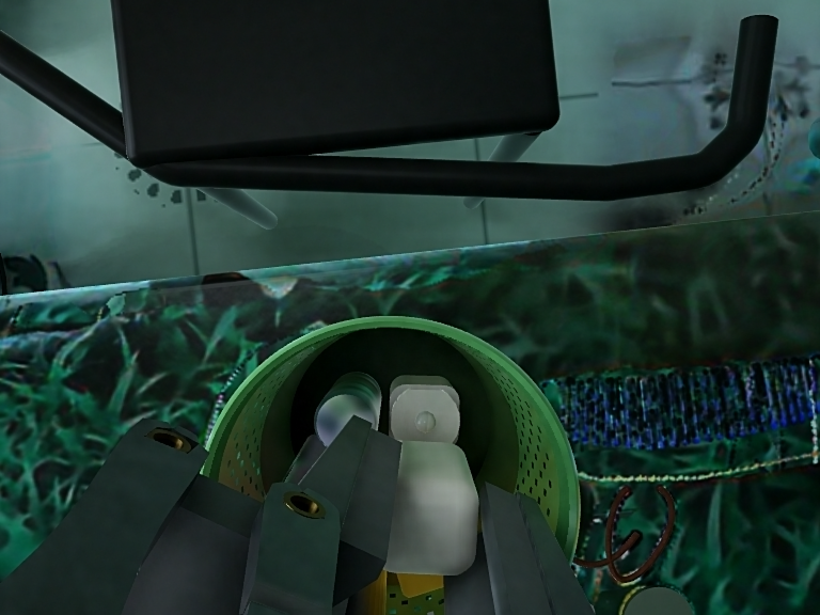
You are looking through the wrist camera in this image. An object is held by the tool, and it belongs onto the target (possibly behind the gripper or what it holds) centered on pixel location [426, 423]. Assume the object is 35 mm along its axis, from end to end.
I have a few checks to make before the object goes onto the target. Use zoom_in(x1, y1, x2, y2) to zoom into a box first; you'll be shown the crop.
zoom_in(330, 390, 480, 540)
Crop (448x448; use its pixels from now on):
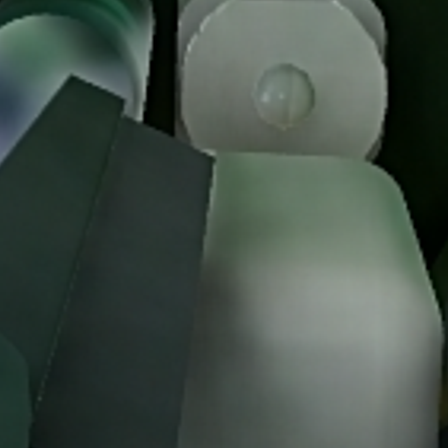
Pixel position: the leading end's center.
(273, 272)
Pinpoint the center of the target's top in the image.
(286, 101)
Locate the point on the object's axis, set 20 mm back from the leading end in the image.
(278, 348)
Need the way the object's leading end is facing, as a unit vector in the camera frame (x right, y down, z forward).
[0.00, -0.04, 1.00]
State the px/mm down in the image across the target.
10.3
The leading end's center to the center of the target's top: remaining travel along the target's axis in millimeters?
Hard to tell when looking along the axis: probably 26 to 48 mm. A side view would help.
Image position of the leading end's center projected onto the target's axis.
(302, 162)
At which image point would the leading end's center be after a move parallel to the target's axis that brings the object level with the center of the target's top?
(261, 195)
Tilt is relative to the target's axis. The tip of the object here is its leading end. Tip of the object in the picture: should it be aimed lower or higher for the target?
lower
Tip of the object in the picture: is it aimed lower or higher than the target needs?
higher
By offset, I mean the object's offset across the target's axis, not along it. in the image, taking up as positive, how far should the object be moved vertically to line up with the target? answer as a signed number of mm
+9.1 mm
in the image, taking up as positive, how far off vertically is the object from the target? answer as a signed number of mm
-9.1 mm
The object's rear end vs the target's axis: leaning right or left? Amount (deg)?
1 degree left
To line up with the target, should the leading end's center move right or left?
Right
